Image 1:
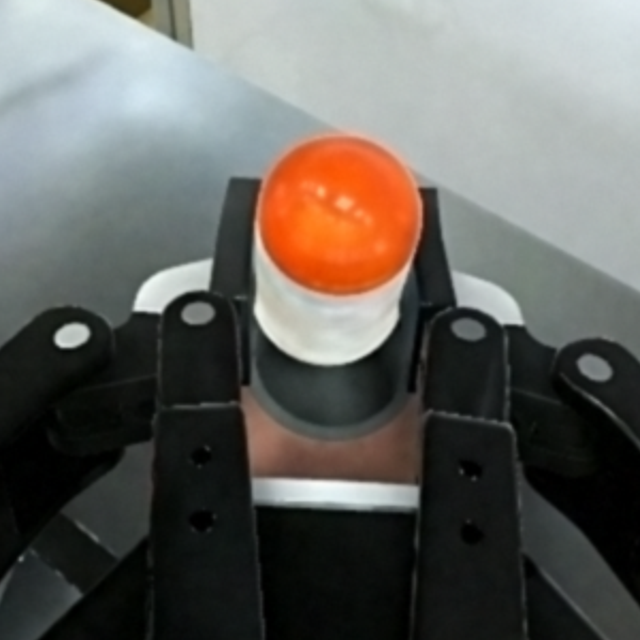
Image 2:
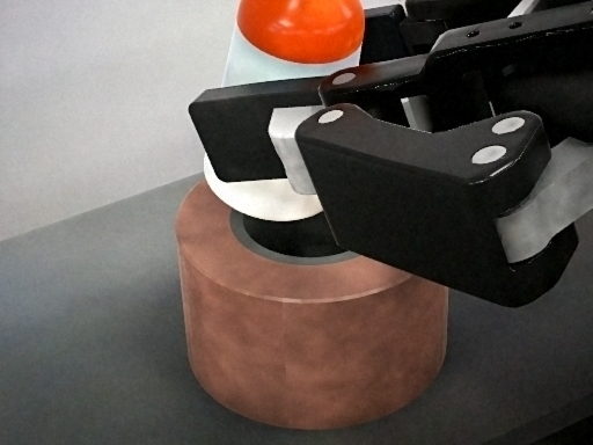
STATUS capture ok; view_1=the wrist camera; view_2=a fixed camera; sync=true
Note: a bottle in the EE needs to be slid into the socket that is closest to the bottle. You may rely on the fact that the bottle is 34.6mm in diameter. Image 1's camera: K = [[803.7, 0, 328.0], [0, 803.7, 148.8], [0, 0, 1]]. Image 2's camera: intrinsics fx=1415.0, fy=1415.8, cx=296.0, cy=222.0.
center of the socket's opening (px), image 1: (331, 351)
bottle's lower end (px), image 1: (326, 291)
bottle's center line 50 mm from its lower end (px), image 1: (341, 208)
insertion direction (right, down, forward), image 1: [-0.08, 0.63, 0.77]
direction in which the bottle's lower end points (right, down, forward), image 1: [-0.05, 0.45, 0.89]
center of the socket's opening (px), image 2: (312, 215)
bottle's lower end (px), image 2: (271, 177)
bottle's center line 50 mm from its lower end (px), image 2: (302, 10)
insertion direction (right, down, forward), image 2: [0.03, 0.82, 0.57]
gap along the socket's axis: 9.8 mm
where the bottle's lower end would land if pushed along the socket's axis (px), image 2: (273, 210)
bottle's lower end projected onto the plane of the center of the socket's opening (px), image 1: (323, 311)
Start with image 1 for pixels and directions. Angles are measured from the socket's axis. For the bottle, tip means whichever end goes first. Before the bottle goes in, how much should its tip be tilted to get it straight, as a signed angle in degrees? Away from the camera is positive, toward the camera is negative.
-13°
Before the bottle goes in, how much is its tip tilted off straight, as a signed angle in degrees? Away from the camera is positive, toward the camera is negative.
+13°
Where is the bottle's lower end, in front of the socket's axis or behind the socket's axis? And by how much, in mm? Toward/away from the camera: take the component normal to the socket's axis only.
behind, 9.7 mm
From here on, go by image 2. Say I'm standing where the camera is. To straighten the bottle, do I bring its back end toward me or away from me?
Away
